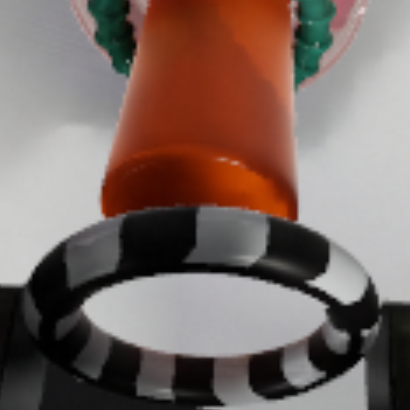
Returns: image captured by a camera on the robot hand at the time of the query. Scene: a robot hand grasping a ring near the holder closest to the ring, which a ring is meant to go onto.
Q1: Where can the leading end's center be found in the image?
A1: (210, 296)
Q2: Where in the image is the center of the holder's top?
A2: (199, 221)
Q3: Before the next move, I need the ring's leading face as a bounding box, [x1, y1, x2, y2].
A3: [43, 197, 369, 363]
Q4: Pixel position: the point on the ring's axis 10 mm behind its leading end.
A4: (206, 348)
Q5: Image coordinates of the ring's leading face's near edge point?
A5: (221, 198)
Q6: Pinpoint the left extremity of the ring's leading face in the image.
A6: (44, 286)
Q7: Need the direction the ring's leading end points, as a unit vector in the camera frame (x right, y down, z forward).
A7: [-0.02, -0.76, 0.64]
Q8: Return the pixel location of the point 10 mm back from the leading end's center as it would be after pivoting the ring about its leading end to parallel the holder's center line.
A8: (206, 348)
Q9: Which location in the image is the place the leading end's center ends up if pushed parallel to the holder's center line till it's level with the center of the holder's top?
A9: (217, 209)
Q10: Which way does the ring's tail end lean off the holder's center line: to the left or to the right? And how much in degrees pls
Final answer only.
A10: 0°
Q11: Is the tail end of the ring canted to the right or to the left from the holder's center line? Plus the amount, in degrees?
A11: 0°
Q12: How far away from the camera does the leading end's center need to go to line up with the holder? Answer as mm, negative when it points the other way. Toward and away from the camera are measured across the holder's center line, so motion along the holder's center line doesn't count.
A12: 4.5
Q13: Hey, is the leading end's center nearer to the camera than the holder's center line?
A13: yes
